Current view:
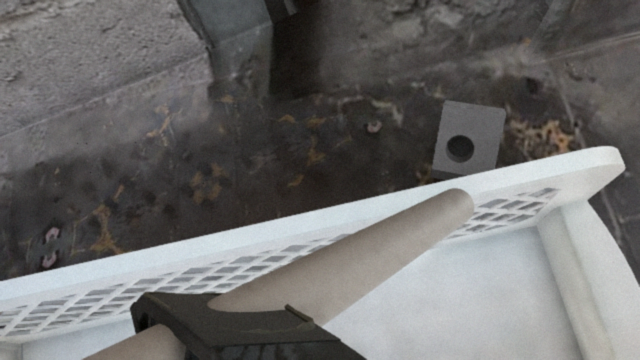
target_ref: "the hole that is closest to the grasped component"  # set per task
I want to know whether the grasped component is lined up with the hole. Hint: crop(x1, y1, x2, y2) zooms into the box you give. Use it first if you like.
crop(370, 100, 570, 300)
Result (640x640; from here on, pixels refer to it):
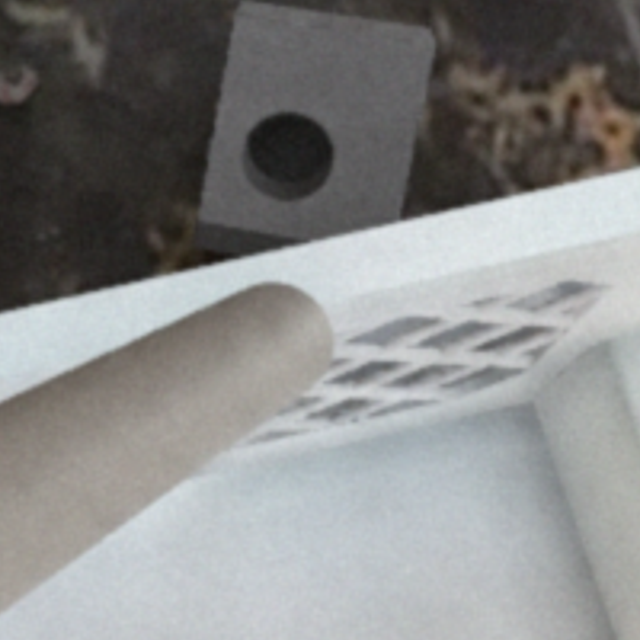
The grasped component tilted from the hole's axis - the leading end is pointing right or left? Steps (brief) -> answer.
Leading end at (274, 340)
50 mm back along its center line: (150, 414)
If it were straight, that would be at (256, 469)
The difference has a component of 109.9 px left
At about 9.64 px/mm, that's 109.9 / 9.64 = 11.4 mm
Its back end leans asin(11.4 / 50) = 13° that way, so its leading end points right
Final answer: right
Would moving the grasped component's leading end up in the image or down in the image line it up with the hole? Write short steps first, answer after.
Leading end at (274, 340), hole at (287, 157)
Gap along the axis ≈ 122.0 mm
Pushed straight in, it lands at (298, 172)
Its miss has a component of 15.2 px down in the image
Scale that way ≈ 5.01 px/mm
Offset = 15.2 / 5.01 = 3.0 mm
Final answer: up
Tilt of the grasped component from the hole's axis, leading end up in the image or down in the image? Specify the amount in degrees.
down, 5°
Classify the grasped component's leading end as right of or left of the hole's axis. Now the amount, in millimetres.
right, 2.4 mm
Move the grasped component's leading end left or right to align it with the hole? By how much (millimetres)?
left, 2.4 mm
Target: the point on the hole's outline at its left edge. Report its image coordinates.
(241, 154)
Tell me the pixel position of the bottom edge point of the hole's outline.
(284, 200)
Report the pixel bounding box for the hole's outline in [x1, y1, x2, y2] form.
[241, 112, 333, 200]
